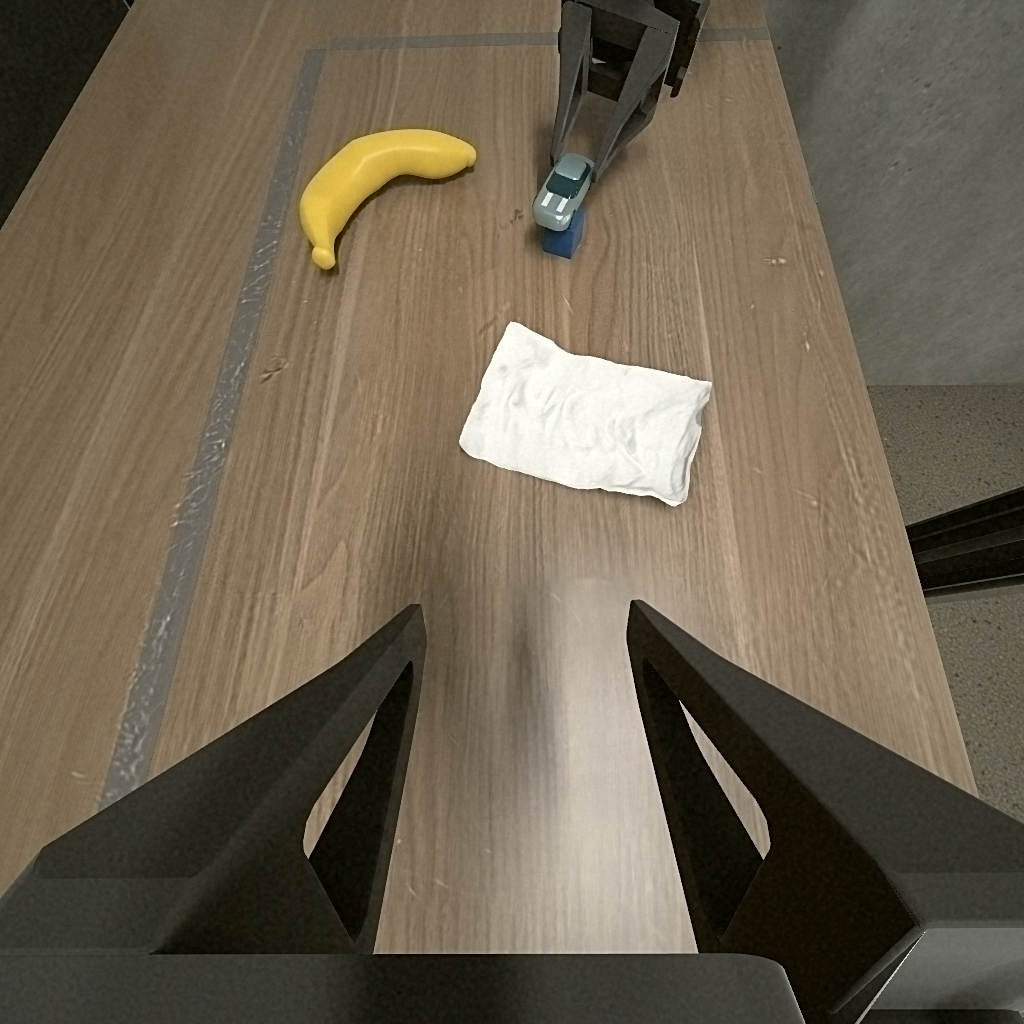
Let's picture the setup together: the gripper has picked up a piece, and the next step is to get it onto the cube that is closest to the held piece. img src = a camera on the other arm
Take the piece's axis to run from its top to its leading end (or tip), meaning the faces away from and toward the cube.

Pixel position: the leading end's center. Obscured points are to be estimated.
[562, 199]

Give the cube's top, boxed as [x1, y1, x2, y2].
[543, 200, 586, 231]

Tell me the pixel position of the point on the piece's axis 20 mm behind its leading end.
[567, 173]

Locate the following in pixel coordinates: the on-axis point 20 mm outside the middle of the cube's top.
[567, 189]

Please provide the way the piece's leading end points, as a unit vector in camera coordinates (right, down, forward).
[-0.06, 0.28, 0.96]

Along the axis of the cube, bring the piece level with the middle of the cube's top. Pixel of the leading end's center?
[562, 204]

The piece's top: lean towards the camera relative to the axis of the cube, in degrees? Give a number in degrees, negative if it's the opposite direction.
+2

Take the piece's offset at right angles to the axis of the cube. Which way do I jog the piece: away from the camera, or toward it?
toward

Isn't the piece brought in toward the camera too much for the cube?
No

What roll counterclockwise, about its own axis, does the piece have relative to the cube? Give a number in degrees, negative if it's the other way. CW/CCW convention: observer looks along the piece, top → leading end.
0

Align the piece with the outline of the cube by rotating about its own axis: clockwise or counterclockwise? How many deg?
0 degrees

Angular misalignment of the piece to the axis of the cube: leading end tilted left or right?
Left

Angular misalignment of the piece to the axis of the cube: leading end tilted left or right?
Left

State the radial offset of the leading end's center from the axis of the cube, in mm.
13 mm
